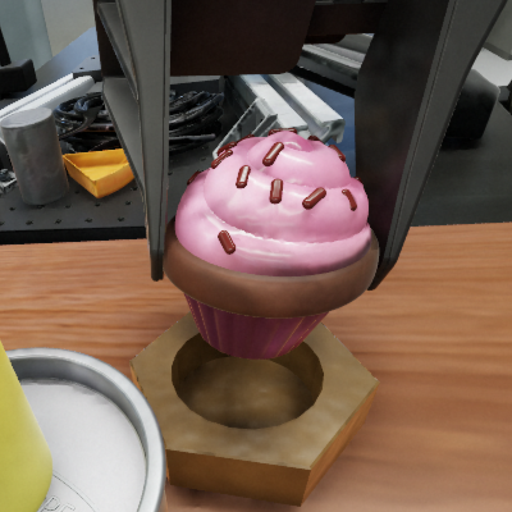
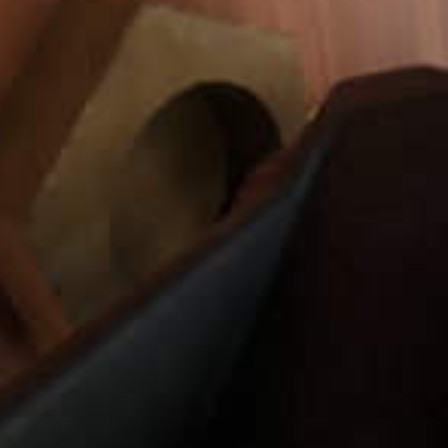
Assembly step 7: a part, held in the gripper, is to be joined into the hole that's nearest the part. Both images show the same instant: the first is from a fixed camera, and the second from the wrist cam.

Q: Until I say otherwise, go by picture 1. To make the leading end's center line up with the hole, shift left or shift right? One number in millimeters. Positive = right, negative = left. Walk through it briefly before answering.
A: Leading end at x=248, y=328, hole at x=244, y=369
Gap along the axis ≈ 17.6 mm
Pushed straight in, it lands at x=245, y=370
Its miss has a component of 1.3 px right
Scale that way ≈ 3.33 px/mm
Offset = 1.3 / 3.33 = 0.4 mm
Answer: -0.4
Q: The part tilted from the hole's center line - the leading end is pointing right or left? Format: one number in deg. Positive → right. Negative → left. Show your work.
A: Leading end at x=248, y=328
50 mm back along its center line: x=284, y=138
If it were straight, that would be at x=261, y=147
The difference has a component of 22.0 px right
At about 5.07 px/mm, that's 22.0 / 5.07 = 4.3 mm
Its back end leans asin(4.3 / 50) = 5° that way, so its leading end points left
Answer: -5
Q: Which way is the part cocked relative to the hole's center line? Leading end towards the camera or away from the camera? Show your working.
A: Leading end at x=248, y=328
50 mm back along its center line: x=284, y=138
If it were straight, that would be at x=261, y=147
The difference has a component of 8.8 px away from the camera
At about 1.89 px/mm, that's 8.8 / 1.89 = 4.7 mm
Its back end leans asin(4.7 / 50) = 5° that way, so its leading end points towards the camera
Answer: Towards
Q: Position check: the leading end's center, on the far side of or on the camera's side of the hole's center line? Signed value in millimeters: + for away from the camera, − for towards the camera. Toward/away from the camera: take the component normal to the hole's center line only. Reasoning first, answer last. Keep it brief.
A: Picture 1: leading end at x=248, y=328, hole at x=244, y=369
Picture 2: leading end at x=286, y=231, hole at x=209, y=209
Let g be the gap along the axis, d the offset away from picture 1's camera, and s the offset to the right in picture 1
s ≈ 0.4 mm
In picture 1 it looks 11.9 mm out along the axis: 0.69 g + 0.72 d = 11.9
In picture 2 it looks 13.2 mm out along the axis: 0.76 g - 0.44 d - 0.48 s = 13.2
Solving: g = 17.5 mm, d = -0.2 mm
Answer: -0.2
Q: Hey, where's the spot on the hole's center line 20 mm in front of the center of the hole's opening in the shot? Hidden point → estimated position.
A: x=247, y=321
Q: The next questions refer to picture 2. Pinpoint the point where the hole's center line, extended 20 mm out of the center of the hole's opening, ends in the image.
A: x=297, y=237
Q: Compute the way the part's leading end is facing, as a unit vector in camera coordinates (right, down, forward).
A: [-0.68, -0.27, 0.68]
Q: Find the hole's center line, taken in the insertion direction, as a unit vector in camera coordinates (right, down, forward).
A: [-0.77, -0.28, 0.58]
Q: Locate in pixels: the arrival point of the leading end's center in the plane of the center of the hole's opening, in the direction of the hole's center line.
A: x=209, y=207
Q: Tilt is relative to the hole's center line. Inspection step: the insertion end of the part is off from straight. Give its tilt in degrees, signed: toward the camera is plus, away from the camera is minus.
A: -7°
